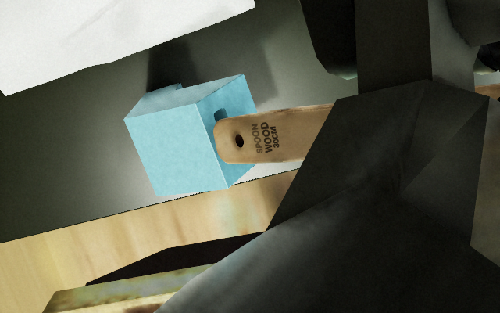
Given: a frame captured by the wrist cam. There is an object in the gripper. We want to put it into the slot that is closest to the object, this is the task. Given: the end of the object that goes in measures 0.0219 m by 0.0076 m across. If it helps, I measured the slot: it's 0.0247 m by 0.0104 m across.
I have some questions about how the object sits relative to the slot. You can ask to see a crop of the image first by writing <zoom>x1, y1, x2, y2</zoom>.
<zoom>90, 0, 370, 280</zoom>
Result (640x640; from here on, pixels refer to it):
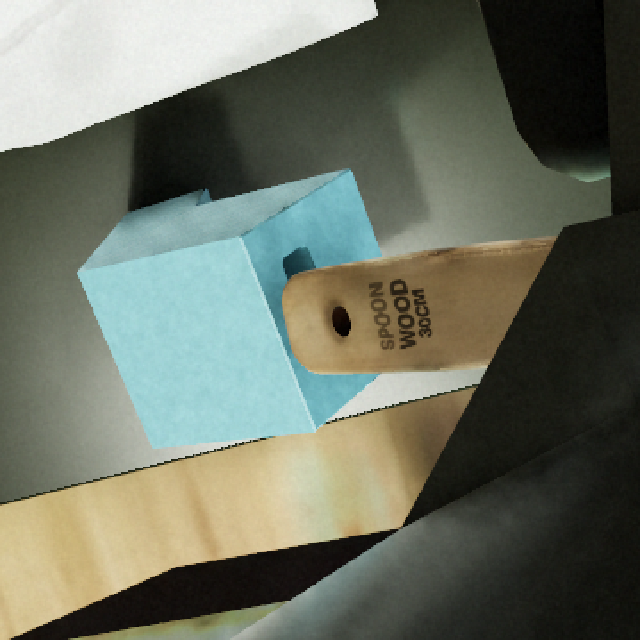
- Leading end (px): (296, 323)
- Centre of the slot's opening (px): (313, 303)
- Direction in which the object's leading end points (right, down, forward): [-0.59, 0.03, 0.81]
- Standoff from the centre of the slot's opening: 2 mm
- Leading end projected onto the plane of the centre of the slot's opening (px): (289, 324)
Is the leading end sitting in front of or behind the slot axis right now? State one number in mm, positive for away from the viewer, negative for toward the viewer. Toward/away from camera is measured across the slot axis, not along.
-9
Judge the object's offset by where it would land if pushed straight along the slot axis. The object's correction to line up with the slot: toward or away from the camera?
Away
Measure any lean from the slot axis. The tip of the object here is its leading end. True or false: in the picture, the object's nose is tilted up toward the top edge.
True
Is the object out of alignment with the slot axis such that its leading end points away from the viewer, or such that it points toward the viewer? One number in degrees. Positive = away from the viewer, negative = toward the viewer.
17.5
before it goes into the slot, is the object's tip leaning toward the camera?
no
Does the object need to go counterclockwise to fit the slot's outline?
Yes
